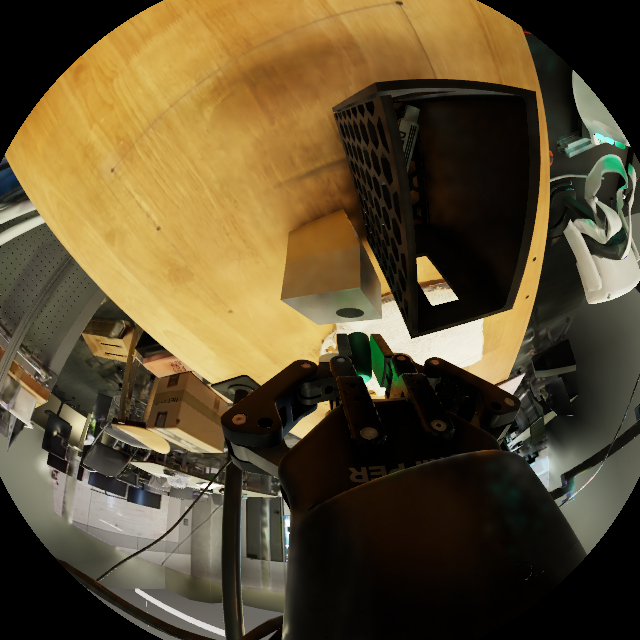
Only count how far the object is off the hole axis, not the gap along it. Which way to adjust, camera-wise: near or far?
Far.
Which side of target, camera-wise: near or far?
Near.
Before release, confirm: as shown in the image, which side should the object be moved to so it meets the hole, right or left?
Left
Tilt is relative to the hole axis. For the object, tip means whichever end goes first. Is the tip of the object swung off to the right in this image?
No.
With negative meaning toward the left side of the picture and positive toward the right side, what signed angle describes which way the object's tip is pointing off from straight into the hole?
-3°
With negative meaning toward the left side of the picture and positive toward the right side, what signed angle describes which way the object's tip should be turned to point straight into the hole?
+3°
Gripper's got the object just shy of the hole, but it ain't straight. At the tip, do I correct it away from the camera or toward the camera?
Toward
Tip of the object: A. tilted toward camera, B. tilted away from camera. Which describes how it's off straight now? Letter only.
B
